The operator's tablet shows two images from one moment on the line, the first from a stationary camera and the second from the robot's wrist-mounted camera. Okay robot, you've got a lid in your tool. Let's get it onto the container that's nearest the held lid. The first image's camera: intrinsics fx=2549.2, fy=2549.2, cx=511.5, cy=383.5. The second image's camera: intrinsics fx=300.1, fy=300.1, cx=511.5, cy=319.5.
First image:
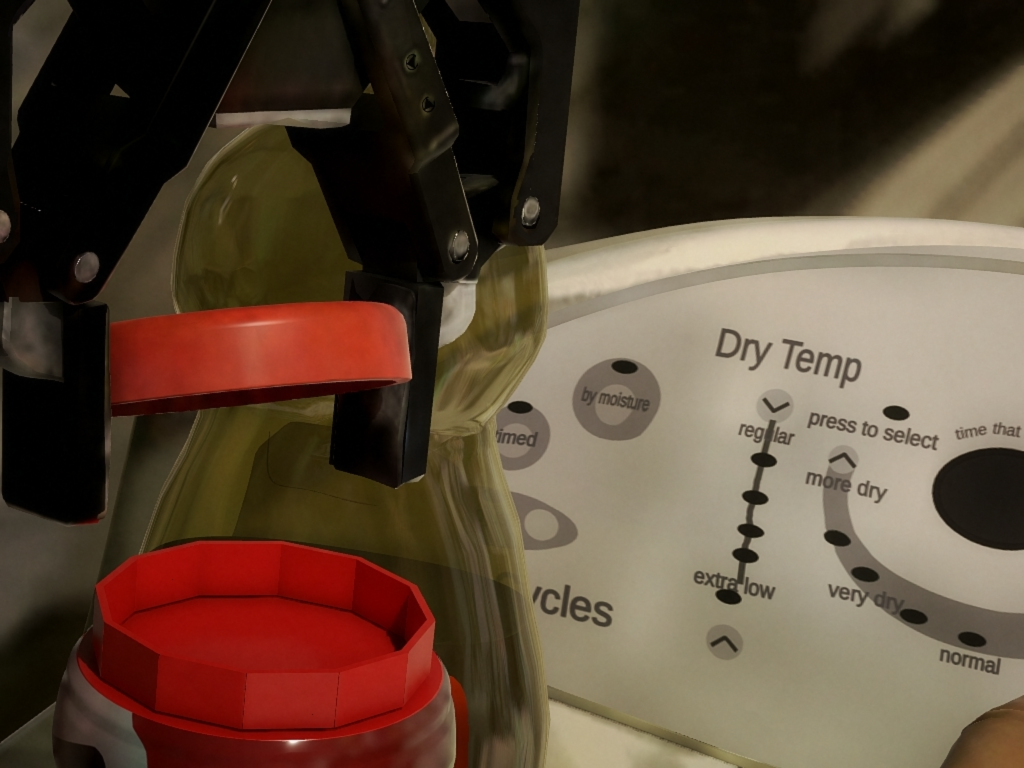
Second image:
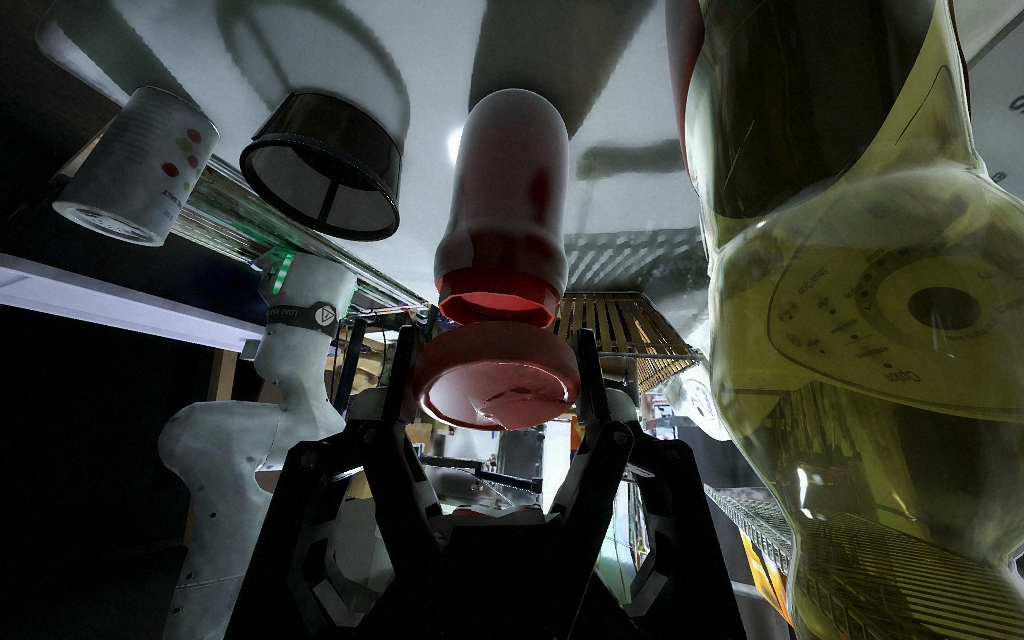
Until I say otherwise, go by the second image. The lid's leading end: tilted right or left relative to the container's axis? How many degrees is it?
left, 5 degrees

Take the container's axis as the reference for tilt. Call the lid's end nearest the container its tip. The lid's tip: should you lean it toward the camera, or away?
toward

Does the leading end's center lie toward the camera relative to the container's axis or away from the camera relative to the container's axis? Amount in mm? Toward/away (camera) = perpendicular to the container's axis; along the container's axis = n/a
toward, 18.3 mm

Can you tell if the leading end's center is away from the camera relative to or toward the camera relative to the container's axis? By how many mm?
toward, 18.3 mm

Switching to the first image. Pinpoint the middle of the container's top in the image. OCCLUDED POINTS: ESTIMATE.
(265, 602)

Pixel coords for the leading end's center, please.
(226, 400)

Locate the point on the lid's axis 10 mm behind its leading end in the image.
(220, 343)

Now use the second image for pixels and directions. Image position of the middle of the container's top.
(496, 316)

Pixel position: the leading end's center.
(497, 371)

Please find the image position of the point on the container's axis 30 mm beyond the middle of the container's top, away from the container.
(489, 375)

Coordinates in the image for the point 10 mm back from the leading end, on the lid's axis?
(497, 393)

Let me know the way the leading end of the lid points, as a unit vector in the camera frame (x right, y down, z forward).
[-0.04, -0.75, 0.66]

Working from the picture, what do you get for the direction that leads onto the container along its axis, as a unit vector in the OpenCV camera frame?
[0.09, -0.94, 0.33]

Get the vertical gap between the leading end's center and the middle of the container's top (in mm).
30.6 mm

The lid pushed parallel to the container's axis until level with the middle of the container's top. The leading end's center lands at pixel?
(504, 303)

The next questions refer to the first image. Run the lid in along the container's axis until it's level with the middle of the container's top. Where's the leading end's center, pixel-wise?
(215, 563)
